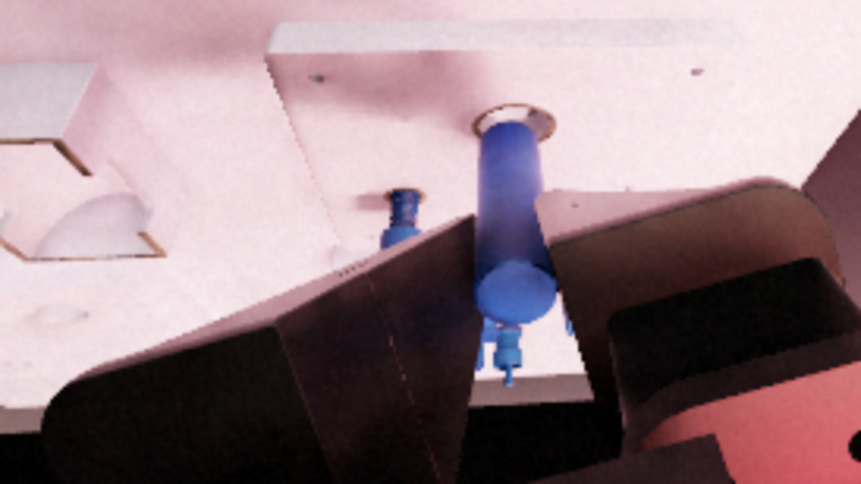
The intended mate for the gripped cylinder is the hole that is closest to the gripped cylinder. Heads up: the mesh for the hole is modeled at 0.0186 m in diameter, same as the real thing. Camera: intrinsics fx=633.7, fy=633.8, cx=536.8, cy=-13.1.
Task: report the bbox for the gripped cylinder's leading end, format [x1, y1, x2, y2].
[478, 119, 538, 171]
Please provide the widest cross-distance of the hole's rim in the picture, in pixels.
71
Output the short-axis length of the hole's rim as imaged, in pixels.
37
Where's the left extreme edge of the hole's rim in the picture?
(478, 129)
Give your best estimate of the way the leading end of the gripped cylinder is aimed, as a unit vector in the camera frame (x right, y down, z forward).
[-0.07, -0.32, 0.94]
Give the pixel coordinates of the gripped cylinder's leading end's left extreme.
(478, 148)
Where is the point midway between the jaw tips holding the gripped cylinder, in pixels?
(518, 217)
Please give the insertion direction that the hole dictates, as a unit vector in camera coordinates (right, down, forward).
[-0.07, -0.72, 0.69]
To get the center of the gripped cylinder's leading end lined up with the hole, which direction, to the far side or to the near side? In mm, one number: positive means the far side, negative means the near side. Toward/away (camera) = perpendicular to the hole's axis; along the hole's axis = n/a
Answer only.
-0.3
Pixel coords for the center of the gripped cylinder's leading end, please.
(508, 146)
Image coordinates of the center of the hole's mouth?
(514, 126)
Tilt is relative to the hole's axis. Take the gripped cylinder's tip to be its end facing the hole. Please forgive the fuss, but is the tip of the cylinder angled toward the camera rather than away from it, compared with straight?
No
